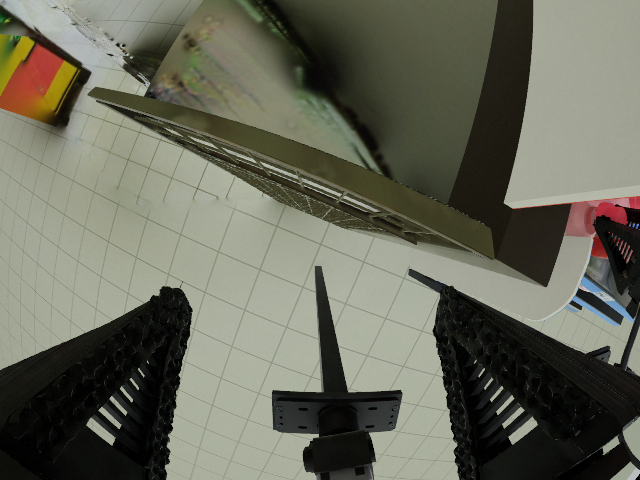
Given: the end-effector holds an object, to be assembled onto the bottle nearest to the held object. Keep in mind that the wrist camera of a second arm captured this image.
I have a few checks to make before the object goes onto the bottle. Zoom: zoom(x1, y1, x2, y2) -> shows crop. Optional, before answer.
zoom(540, 140, 640, 240)
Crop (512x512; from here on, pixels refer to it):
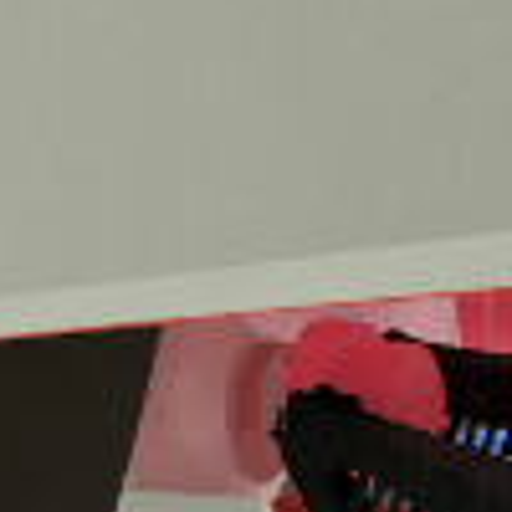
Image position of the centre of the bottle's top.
(291, 407)
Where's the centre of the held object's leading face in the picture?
(325, 402)
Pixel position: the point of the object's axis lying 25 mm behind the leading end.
(410, 413)
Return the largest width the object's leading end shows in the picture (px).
172 px
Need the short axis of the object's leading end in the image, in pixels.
84 px
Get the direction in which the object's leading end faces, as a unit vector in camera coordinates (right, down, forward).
[0.04, -0.14, 0.99]
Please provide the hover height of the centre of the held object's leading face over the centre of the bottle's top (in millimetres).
14 mm
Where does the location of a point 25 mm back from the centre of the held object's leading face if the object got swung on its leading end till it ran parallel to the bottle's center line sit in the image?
(414, 405)
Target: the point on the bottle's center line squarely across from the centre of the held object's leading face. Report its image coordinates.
(340, 409)
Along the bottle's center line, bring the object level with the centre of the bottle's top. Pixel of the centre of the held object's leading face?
(276, 401)
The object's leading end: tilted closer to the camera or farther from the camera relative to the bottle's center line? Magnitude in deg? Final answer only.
Farther, 4°
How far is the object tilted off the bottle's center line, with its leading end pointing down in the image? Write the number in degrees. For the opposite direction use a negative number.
-4
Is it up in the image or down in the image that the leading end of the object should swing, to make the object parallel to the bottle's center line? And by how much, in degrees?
Down, 4°
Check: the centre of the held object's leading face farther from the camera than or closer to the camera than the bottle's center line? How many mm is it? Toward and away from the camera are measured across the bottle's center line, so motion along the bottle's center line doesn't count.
Can't tell exactly from this view: somewhere between 15 mm closer and 4 mm closer. I'd look again from closer, or from another side.
